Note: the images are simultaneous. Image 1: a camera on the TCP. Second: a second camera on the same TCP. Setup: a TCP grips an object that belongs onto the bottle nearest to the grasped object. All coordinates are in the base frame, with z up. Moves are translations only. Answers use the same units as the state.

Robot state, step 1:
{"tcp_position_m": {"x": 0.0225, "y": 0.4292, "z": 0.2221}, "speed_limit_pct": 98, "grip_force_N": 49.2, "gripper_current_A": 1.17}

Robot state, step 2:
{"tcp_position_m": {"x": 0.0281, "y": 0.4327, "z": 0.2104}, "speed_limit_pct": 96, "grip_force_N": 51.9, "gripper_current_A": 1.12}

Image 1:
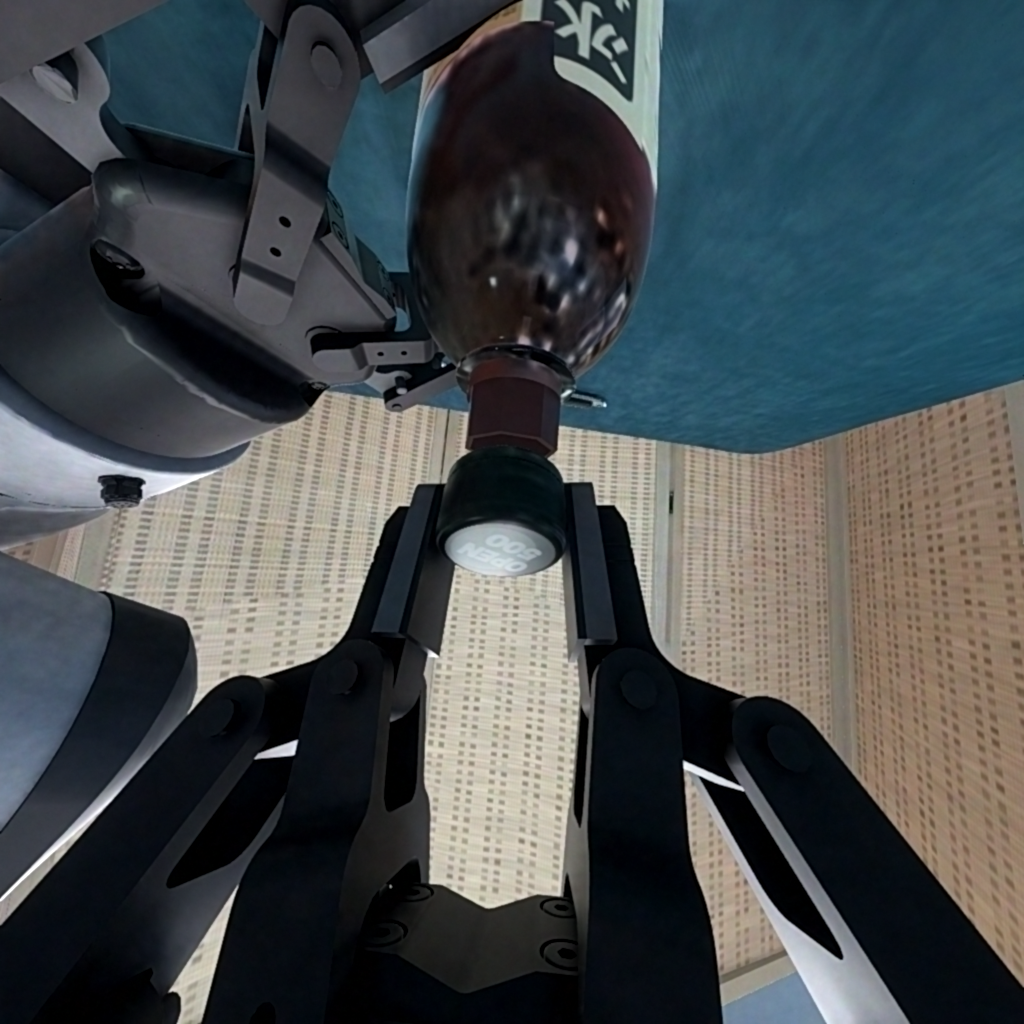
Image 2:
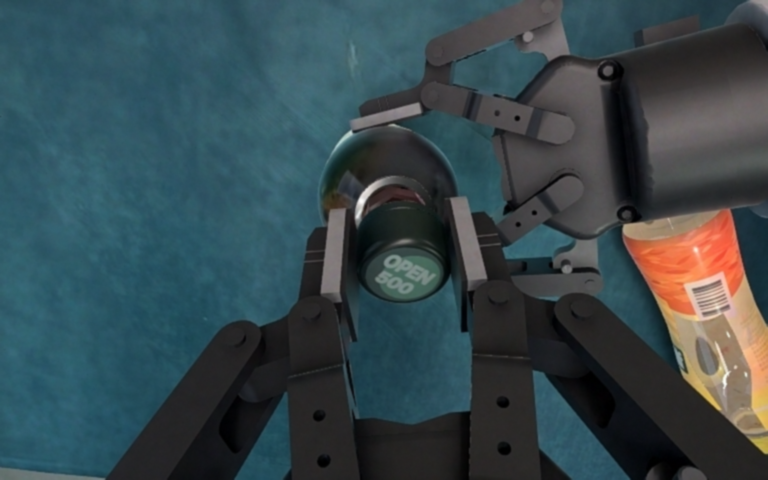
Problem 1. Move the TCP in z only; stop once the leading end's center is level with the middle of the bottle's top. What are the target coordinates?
{"x": 0.0281, "y": 0.4327, "z": 0.2002}
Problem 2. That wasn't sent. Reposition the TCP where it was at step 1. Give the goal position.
{"x": 0.0225, "y": 0.4292, "z": 0.2221}
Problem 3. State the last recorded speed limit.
96%
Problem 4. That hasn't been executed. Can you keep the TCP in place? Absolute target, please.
{"x": 0.0281, "y": 0.4327, "z": 0.2104}
